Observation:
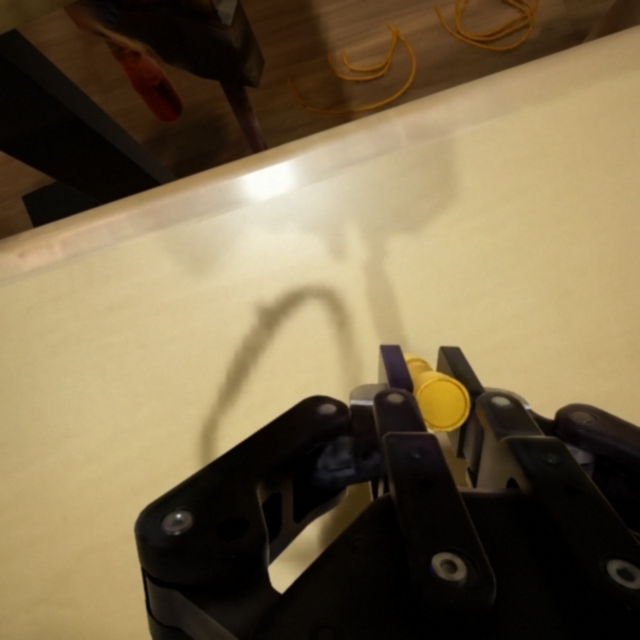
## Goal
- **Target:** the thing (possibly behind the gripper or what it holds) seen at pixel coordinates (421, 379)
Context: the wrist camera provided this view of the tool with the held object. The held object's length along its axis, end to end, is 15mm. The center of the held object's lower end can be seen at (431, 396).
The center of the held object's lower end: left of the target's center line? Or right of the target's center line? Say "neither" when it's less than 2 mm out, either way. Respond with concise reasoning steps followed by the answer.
Leading end at (431, 396), target at (421, 379)
Gap along the axis ≈ 39.9 mm
Pushed straight on, it lands at (410, 380)
Its miss has a component of 11.3 px left
Scale that way ≈ 2.56 px/mm
Offset = 11.3 / 2.56 = 4.4 mm
Answer: Left

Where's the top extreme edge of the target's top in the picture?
(421, 364)

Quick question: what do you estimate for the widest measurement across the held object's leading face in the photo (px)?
50 px

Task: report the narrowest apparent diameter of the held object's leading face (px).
49 px

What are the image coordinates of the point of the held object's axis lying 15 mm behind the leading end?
(442, 404)

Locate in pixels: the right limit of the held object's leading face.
(456, 396)

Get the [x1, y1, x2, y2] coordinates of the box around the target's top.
[406, 364, 436, 393]

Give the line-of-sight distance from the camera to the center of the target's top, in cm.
18.7 cm

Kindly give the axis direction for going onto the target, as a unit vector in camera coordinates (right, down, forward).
[0.03, 0.01, 1.00]

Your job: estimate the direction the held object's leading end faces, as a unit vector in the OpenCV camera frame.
[0.04, 0.02, 1.00]

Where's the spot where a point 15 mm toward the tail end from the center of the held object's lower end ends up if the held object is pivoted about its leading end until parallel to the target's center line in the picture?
(442, 404)
